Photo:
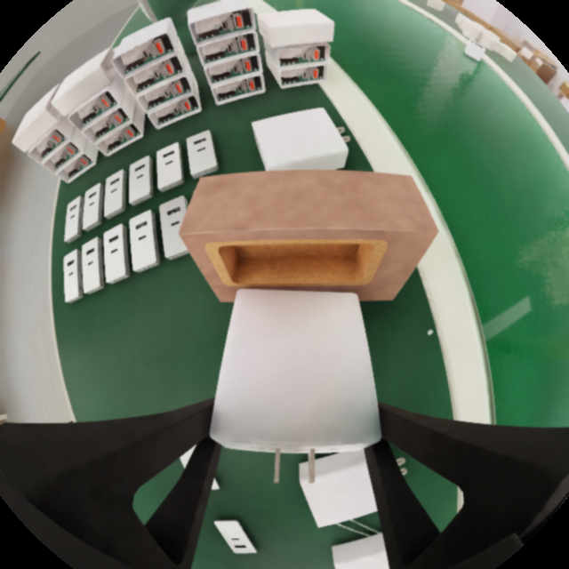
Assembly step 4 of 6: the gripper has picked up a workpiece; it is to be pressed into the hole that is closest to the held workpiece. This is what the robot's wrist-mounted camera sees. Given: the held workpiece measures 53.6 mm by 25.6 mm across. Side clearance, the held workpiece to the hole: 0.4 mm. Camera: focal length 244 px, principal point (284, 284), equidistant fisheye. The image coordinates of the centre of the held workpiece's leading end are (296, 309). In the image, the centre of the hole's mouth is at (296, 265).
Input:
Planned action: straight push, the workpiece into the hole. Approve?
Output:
Not yet. Tilt the workpiece's tail end 16.0° away from the camera, pivoting on its leading end. Roll it 3.8° counterclockwise, as seen from its tail end. Shift the workpiece 28.5 mm toward the camera. Then slide it straight in.
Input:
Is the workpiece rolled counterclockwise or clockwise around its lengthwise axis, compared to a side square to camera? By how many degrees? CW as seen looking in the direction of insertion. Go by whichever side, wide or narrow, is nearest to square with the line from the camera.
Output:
clockwise, 3.1°
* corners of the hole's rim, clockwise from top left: (215, 246), (376, 243), (360, 282), (233, 284)
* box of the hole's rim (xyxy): [215, 243, 376, 284]
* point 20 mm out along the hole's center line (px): (296, 316)
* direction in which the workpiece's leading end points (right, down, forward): [0.03, -0.70, 0.71]
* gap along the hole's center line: 5.2 mm
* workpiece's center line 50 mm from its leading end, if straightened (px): (296, 421)
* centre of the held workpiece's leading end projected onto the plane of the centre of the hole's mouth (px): (296, 299)
